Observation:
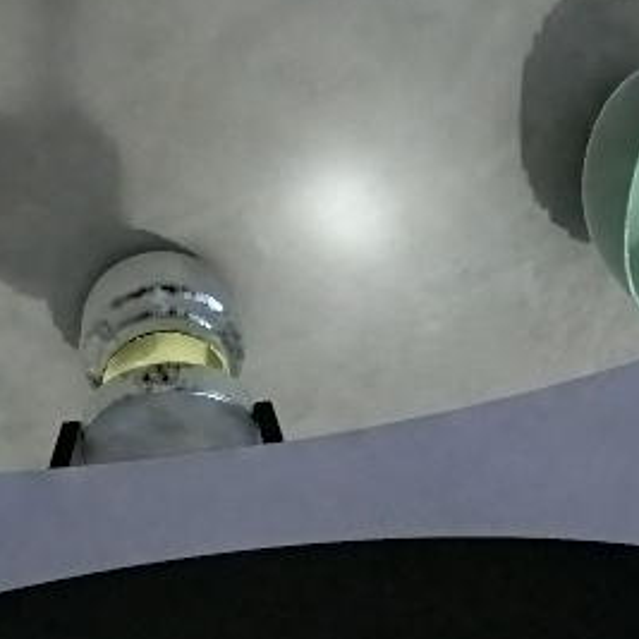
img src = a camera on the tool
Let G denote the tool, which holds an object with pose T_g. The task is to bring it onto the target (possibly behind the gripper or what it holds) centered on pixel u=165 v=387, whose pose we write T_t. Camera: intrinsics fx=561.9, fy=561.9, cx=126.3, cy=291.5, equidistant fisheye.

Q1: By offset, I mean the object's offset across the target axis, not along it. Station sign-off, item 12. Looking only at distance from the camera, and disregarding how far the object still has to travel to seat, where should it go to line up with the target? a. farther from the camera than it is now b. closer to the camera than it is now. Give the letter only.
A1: a
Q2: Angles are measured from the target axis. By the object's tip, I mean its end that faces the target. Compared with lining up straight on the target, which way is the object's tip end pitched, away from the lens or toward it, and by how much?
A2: Toward the lens, 11°
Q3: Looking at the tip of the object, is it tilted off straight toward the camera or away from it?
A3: Toward
